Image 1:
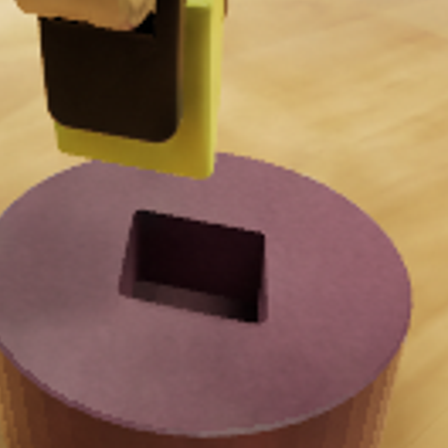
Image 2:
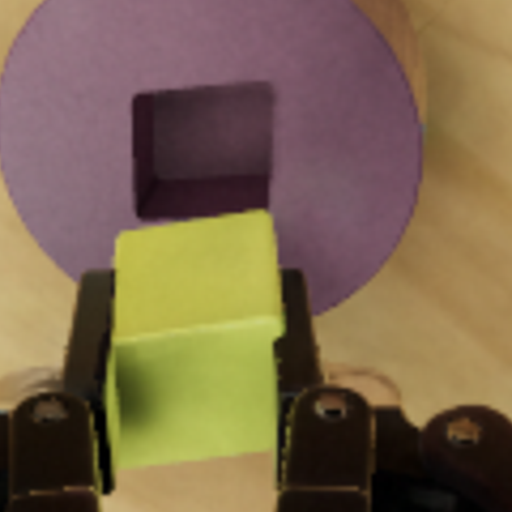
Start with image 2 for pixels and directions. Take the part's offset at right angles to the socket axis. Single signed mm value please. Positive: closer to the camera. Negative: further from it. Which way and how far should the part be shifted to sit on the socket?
9
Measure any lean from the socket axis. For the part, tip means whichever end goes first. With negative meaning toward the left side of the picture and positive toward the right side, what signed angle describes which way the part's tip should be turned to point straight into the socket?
+10.5°
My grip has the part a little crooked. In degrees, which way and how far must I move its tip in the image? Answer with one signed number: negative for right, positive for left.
-10.5°
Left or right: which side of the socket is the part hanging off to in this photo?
right
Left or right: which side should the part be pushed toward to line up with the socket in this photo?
left
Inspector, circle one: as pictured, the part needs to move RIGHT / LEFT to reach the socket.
Left
